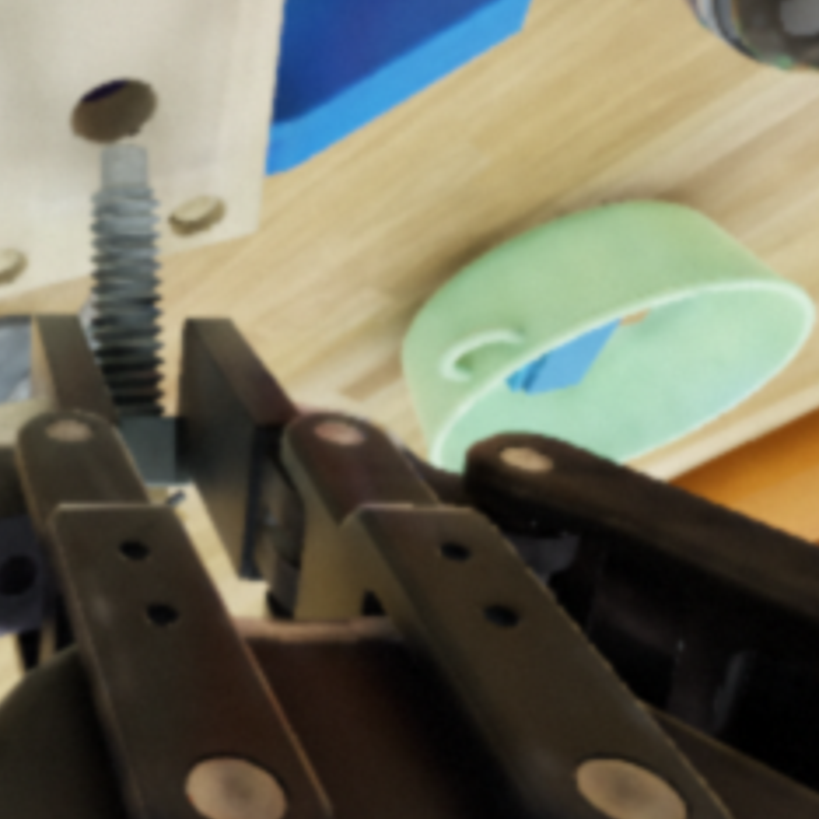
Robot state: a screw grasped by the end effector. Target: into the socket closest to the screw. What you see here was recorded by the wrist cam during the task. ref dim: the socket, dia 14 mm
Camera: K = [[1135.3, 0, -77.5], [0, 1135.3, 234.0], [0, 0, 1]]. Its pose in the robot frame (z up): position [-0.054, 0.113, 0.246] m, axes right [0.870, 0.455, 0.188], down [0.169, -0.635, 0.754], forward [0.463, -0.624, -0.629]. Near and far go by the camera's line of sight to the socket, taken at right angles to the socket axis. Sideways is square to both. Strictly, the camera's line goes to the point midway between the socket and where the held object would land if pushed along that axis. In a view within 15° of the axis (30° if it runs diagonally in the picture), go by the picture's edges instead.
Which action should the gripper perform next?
Tilt the screw's back end 21° right and 25° toward the camera, pivoting on its leading end. Then push it straight in.
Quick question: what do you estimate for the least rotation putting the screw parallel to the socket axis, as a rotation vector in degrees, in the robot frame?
[-32, -5, 0]
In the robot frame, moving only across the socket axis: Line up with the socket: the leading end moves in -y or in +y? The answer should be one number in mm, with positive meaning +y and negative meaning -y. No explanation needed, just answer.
0.5
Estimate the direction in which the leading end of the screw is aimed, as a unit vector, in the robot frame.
[-0.08, 0.53, -0.85]
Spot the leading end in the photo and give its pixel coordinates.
[123, 149]
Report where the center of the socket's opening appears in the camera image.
[114, 112]
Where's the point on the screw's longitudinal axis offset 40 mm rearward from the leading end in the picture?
[128, 406]
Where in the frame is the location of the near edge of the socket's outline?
[102, 85]
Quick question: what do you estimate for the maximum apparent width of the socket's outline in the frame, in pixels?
88 px
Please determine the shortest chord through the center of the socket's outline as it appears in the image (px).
57 px
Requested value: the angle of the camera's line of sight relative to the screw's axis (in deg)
76°
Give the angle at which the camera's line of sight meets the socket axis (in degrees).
48°
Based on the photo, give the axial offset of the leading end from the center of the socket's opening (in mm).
8.1 mm
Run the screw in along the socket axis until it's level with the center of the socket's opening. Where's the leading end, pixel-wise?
[108, 113]
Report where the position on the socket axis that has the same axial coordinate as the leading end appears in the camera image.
[129, 148]
